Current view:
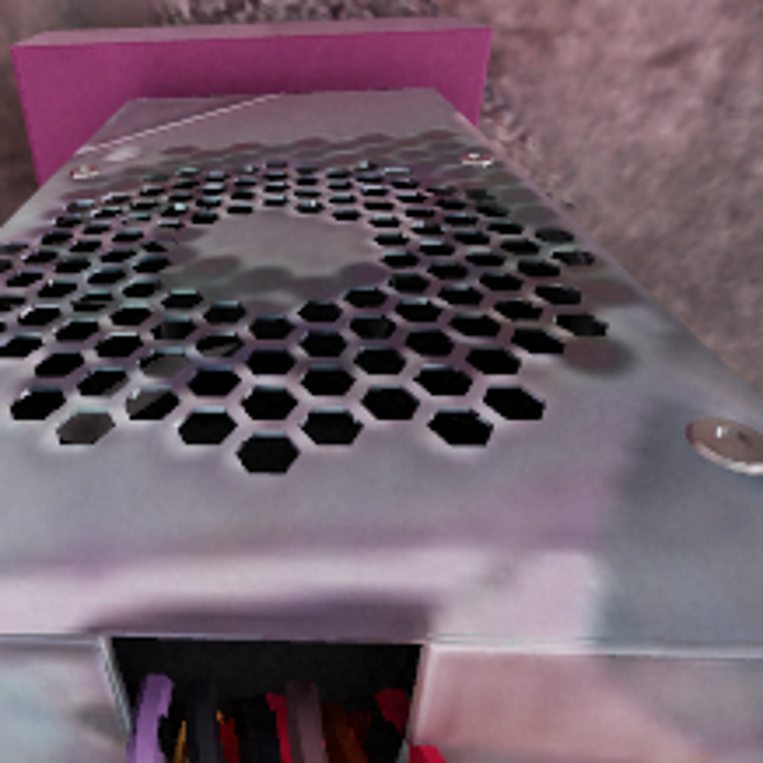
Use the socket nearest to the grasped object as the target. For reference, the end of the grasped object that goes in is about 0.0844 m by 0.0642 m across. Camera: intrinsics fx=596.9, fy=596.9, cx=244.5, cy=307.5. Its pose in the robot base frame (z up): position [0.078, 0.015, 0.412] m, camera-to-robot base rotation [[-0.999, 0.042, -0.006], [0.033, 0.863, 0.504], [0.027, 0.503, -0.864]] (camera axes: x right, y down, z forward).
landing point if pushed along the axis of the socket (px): [277, 191]
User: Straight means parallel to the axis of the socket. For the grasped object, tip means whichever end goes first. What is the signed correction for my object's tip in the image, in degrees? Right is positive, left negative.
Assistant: -5°
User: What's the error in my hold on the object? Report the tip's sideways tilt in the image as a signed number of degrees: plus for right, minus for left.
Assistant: 5°
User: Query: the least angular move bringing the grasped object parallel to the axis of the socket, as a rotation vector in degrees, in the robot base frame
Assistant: [1, -5, 0]
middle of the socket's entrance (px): [279, 199]
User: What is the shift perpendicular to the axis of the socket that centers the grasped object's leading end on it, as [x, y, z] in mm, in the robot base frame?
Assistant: [-0.5, 2.6, 0.0]
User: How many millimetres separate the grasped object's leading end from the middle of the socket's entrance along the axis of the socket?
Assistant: Unclear from this far: probably 2 to 22 mm. A closer look would help.
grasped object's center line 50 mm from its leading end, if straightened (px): [297, 281]
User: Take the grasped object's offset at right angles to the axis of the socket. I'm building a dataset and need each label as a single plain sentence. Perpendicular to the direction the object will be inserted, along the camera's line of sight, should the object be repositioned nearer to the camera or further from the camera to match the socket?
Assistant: It should be repositioned further from the camera.
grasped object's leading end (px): [280, 204]
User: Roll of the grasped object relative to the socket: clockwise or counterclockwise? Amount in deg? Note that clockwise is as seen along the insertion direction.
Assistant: counterclockwise, 1°
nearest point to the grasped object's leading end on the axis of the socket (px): [282, 212]
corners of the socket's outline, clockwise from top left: [132, 98], [424, 87], [402, 283], [156, 294]
